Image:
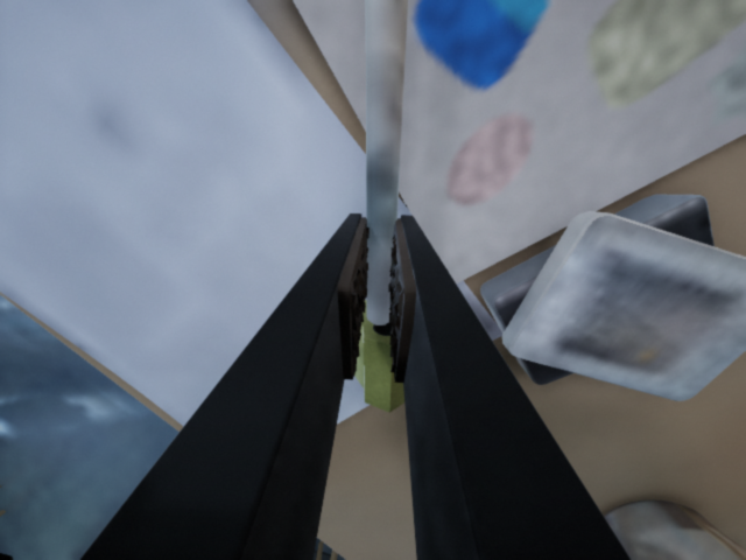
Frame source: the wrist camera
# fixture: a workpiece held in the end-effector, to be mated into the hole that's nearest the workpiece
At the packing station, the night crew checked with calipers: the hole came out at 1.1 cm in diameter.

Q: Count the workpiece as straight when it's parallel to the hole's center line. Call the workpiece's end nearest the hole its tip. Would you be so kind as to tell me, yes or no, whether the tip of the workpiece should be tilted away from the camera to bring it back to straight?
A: No
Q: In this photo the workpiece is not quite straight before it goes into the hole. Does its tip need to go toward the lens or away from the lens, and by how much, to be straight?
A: Toward the lens, 2°
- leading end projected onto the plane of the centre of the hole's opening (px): (379, 327)
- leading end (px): (379, 321)
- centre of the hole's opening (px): (387, 327)
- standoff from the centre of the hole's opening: 3 mm
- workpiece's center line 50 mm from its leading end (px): (382, 184)
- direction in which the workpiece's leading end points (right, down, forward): [-0.01, 0.92, 0.39]
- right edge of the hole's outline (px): (401, 327)
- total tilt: 2°
